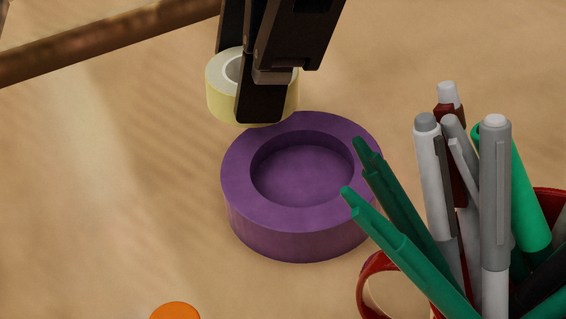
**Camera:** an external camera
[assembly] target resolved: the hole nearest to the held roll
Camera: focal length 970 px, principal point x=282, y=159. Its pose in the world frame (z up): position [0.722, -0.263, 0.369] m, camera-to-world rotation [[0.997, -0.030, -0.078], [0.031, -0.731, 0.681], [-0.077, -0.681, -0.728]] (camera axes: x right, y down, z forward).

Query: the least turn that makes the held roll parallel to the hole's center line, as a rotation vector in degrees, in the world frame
[7, -3, 0]

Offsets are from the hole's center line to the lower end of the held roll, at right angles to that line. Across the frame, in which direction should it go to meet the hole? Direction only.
right

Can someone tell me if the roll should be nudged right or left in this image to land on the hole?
It should be nudged right.

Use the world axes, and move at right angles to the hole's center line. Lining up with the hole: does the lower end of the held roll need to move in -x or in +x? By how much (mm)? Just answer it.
+x, 23.0 mm

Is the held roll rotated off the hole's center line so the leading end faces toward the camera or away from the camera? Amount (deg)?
Toward, 7 deg

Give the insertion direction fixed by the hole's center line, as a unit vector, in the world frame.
[0.00, 0.00, -1.00]

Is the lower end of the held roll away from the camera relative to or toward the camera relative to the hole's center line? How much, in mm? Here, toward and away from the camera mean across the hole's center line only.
Away, 28.7 mm

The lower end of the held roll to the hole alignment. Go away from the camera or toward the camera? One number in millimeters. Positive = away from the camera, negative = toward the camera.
-28.7

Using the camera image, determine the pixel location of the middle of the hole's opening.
x=301, y=167

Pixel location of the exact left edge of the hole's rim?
x=249, y=173

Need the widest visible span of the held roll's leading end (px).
92 px

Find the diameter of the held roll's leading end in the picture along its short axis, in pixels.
54 px

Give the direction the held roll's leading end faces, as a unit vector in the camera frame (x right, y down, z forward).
[0.02, 0.77, 0.64]

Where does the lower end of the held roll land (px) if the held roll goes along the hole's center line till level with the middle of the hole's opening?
x=257, y=130

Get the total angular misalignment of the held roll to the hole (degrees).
8 deg
